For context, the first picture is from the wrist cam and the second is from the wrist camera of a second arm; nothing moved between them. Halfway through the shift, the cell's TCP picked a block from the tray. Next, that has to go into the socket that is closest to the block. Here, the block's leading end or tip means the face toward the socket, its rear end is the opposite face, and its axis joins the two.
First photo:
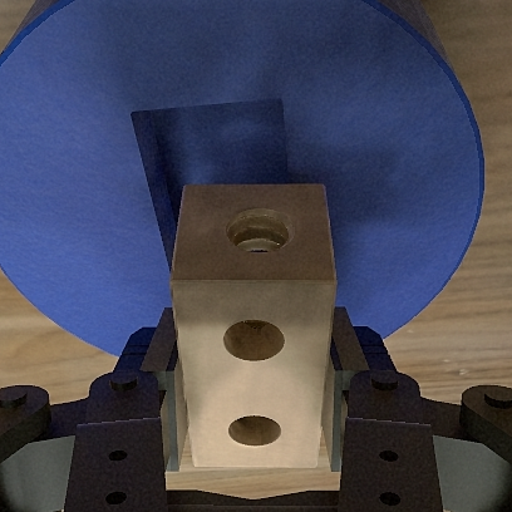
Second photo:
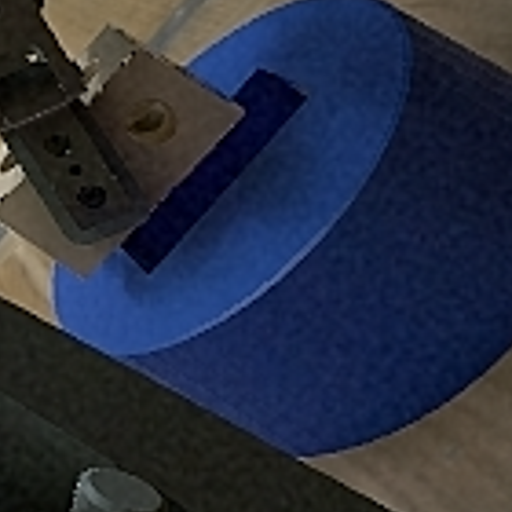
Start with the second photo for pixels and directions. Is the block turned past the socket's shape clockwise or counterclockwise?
clockwise
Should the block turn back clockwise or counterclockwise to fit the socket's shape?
counterclockwise
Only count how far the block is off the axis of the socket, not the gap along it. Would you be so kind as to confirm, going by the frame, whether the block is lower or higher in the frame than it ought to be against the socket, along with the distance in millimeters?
Lower, 11.0 mm
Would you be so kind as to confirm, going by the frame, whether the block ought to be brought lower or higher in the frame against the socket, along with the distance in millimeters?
Higher, 11.0 mm
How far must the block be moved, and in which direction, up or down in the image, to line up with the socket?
11.0 mm up
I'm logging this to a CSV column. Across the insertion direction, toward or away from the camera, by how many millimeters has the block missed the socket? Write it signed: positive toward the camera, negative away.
6.1
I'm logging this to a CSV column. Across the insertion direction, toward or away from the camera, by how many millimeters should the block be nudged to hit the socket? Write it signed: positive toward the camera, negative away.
-6.1
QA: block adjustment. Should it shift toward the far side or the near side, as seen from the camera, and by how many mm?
Far side, 6.1 mm
